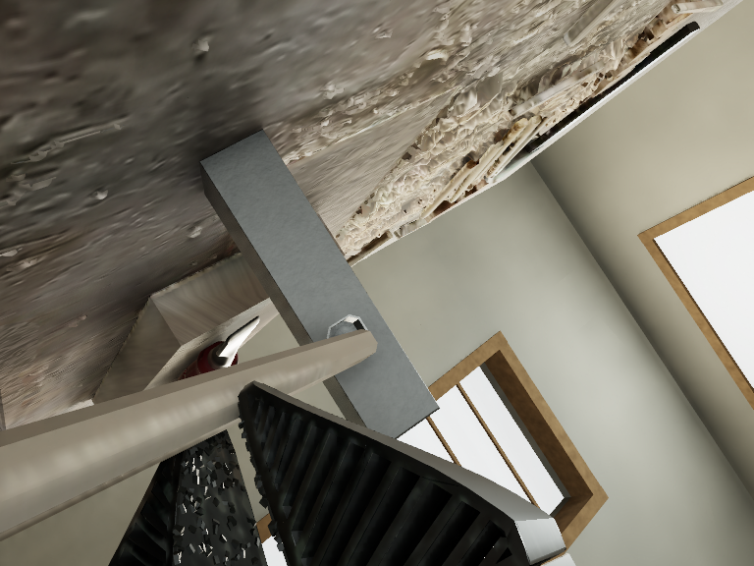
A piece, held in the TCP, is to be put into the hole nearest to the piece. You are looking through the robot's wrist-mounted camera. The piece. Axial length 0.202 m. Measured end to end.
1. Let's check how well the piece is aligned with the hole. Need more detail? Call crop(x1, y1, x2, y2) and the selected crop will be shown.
crop(290, 300, 420, 430)
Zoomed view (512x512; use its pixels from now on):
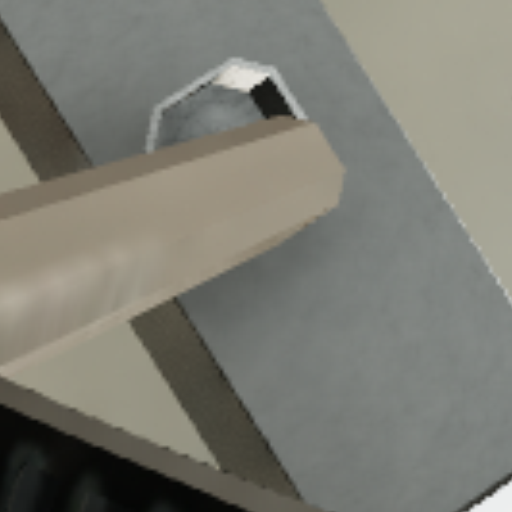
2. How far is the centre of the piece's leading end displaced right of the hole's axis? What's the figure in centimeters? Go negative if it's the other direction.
+0.2
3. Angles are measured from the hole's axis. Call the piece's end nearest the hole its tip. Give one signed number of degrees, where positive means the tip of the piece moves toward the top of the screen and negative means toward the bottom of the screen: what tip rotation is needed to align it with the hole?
-9.9
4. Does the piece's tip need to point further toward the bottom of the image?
Yes
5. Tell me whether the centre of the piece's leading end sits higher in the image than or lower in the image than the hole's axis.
Lower
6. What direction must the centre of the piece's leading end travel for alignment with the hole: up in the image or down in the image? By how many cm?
0.5 cm up
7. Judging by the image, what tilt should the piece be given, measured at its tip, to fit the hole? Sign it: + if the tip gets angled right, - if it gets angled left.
-23.4°
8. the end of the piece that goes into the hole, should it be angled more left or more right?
left
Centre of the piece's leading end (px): (277, 180)
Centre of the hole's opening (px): (229, 138)
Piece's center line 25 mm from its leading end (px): (195, 212)
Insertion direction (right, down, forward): [-0.20, 0.18, 0.96]
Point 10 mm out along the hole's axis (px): (248, 126)
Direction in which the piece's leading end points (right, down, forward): [0.21, 0.01, 0.98]
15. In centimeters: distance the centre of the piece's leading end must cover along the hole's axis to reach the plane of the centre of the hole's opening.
Can't tell exactly from nearly end-on: probably 0.9 to 3.1 cm. A look from the side would settle it.
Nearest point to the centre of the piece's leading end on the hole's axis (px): (256, 121)
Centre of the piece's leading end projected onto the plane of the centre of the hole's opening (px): (248, 194)
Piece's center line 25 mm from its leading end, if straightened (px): (341, 151)
